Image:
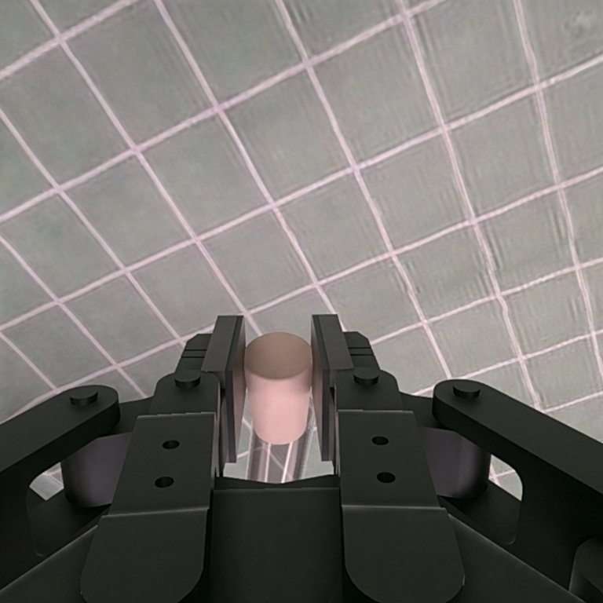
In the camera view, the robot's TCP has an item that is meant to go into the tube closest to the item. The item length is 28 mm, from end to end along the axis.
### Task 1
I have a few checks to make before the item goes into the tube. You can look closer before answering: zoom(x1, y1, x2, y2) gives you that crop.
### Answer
zoom(170, 330, 360, 520)
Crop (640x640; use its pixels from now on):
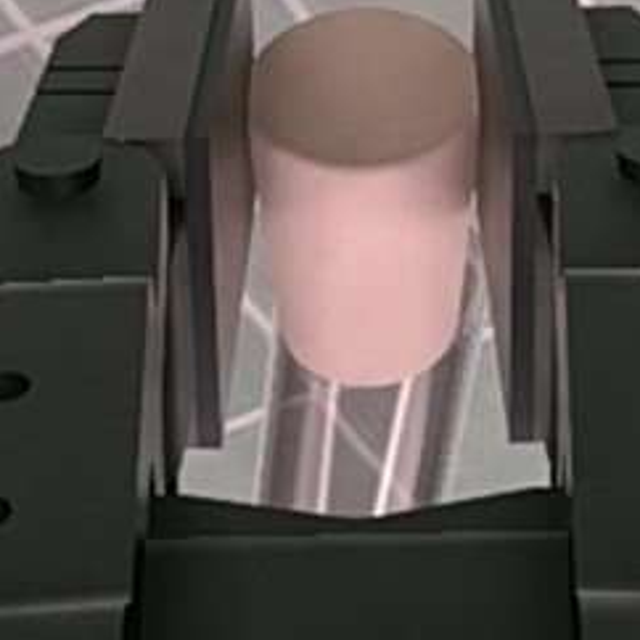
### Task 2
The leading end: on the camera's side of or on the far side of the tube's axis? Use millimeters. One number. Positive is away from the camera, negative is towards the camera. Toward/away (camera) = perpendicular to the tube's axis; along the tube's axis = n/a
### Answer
-8.0
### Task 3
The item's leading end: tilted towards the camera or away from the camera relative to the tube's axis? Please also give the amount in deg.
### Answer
away, 2°
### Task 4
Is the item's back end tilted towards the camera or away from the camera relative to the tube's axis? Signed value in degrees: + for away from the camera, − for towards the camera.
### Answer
-2
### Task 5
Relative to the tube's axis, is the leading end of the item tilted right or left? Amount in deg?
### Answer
right, 7°
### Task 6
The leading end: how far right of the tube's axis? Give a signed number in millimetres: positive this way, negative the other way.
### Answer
-0.9
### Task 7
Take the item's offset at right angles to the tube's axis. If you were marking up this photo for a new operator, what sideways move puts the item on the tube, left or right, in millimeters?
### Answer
Right, 0.9 mm
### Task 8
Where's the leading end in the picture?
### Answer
[368, 318]
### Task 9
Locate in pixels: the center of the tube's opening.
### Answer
[387, 261]
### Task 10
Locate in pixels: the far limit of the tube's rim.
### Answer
[398, 192]
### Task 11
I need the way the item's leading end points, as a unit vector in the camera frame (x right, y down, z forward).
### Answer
[-0.01, 0.78, 0.62]
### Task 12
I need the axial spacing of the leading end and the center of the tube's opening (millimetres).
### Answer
1.2 mm
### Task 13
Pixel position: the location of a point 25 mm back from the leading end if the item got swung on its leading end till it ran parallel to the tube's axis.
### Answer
[401, 107]
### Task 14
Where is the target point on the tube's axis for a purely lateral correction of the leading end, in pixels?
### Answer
[389, 252]
